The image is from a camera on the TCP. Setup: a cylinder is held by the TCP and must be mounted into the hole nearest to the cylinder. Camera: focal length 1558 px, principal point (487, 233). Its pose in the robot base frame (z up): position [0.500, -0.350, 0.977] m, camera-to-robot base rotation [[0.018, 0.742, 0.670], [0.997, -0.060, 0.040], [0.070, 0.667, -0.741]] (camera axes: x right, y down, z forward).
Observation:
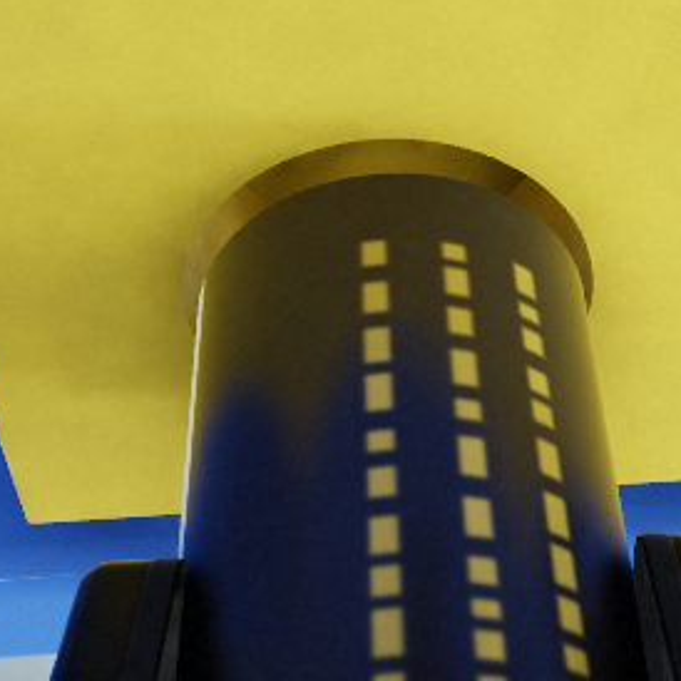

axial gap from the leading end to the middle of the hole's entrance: 5 mm
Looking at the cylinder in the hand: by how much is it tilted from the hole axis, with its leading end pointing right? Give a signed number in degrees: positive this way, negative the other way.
0
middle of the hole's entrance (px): (390, 298)
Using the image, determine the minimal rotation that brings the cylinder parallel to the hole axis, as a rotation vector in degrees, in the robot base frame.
[0, -1, 0]
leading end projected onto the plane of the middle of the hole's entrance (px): (391, 271)
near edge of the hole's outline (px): (384, 138)
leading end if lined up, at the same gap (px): (391, 338)
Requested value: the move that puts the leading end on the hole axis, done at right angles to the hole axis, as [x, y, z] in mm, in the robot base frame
[3.2, -0.3, 0.0]
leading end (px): (392, 310)
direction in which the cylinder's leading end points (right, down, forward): [-0.08, -0.67, 0.73]
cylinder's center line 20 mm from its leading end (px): (402, 513)
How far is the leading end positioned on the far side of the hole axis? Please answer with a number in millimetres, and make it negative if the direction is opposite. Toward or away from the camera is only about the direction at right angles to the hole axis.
-3
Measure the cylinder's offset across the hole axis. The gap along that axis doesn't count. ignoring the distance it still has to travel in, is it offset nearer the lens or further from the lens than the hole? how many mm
nearer the lens, 3 mm
